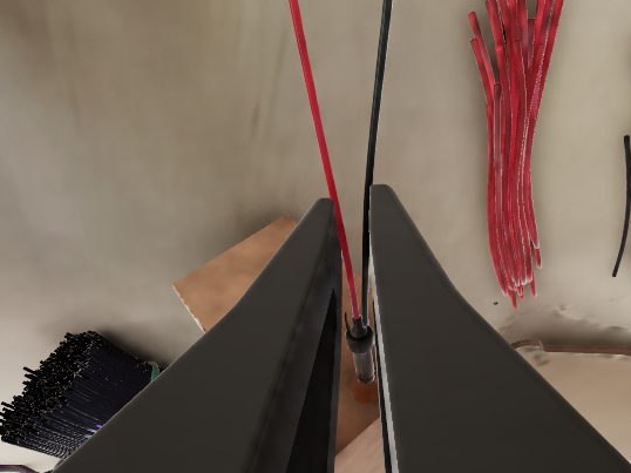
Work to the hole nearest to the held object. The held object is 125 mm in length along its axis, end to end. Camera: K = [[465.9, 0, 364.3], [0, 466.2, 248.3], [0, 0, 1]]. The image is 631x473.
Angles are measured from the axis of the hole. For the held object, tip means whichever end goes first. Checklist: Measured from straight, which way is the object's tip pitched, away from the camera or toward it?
The tip is pitched 11° toward the camera.
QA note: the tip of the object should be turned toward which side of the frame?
Right
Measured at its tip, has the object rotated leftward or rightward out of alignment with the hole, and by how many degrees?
Leftward, 3°
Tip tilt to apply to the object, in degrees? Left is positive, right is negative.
-3°
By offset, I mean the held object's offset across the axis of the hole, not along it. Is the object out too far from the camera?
Yes
